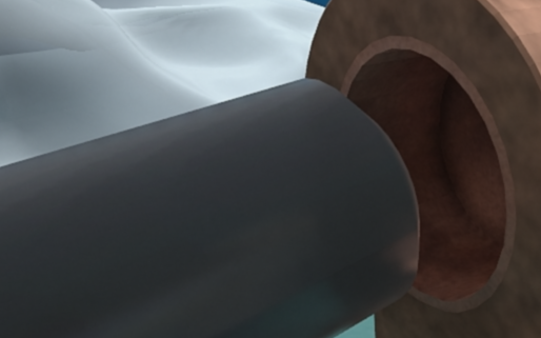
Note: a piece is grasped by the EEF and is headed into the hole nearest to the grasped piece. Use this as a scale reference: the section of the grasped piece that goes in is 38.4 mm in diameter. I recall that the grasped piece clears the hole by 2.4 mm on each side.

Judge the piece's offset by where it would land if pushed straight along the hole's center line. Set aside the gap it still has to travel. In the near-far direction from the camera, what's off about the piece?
It's too far from the camera.
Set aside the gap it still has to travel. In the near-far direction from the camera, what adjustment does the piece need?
Move it nearer the camera.
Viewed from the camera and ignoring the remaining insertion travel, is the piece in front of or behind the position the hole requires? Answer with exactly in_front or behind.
behind
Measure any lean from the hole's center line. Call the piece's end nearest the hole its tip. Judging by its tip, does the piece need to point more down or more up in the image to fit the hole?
down
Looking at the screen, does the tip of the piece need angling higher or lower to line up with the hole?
Lower
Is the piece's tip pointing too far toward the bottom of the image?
No
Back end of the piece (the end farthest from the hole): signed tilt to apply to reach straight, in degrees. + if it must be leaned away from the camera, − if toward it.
-4°
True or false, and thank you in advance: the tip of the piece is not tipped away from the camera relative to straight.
True
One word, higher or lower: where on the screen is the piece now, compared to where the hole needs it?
higher
